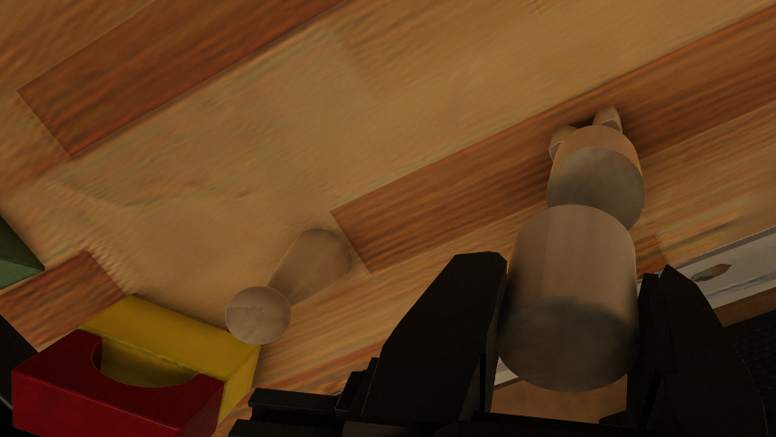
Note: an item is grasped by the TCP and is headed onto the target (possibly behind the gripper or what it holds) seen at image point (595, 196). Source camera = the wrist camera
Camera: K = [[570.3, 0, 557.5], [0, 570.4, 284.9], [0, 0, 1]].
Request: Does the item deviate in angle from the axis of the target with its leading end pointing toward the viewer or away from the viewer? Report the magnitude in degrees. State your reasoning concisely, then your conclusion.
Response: If it were straight, the item would be seen about 23° from end-on
It's seen about 39° from end-on
Its rear end leans 39 - 23 = 16° away from the viewer, so its leading end points toward the viewer
Answer: Toward, 16°
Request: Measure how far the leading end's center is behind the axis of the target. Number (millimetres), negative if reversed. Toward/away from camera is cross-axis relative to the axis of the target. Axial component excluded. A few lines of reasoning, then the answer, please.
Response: Leading end at (573, 252), target at (595, 196)
Gap along the axis ≈ 33.4 mm
Pushed straight on, it lands at (578, 206)
Its miss has a component of 11.1 px away from the viewer
Scale that way ≈ 3.34 px/mm
Offset = 11.1 / 3.34 = 3.3 mm
Answer: 3.3
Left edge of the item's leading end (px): (513, 249)
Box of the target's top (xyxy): [545, 146, 645, 242]
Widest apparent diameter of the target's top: 100 px
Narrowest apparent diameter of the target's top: 96 px
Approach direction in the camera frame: [0.06, -0.45, 0.89]
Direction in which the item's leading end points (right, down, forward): [0.07, -0.68, 0.73]
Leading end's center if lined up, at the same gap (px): (595, 240)
